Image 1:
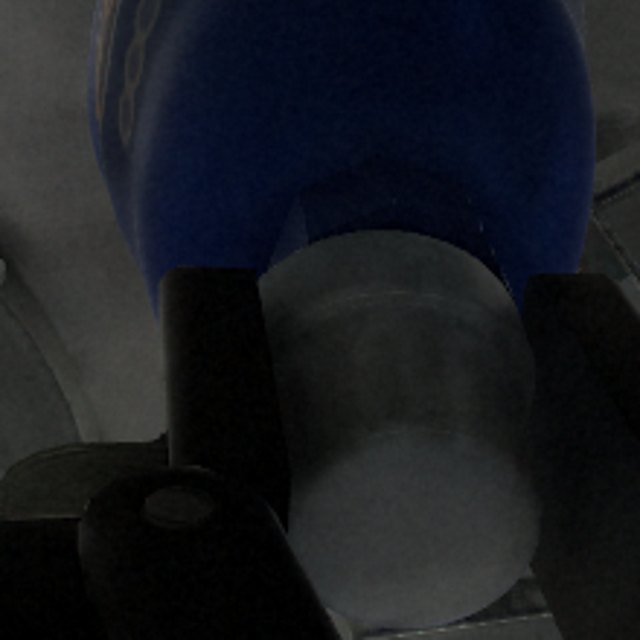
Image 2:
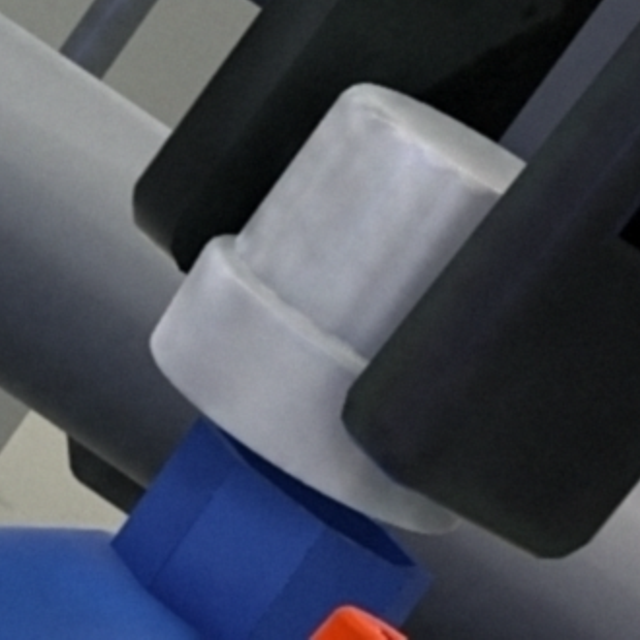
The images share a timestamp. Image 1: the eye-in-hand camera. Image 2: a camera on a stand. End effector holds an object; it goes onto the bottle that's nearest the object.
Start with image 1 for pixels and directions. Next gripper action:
Swing the object's rear end 8° toward the camera, pivoting on its leading end. Shift the object 2.7 mm right and 2.1 mm toward the camera. Then push it straight on.
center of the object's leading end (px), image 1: [372, 356]
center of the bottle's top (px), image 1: [395, 312]
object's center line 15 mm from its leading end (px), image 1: [397, 464]
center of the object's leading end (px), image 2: [300, 435]
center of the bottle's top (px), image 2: [317, 495]
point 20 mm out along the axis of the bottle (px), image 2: [482, 262]
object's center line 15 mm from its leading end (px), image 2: [410, 255]
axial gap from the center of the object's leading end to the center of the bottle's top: 2.9 mm
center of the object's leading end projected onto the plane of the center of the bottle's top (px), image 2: [276, 468]
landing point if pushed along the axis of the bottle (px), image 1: [368, 341]
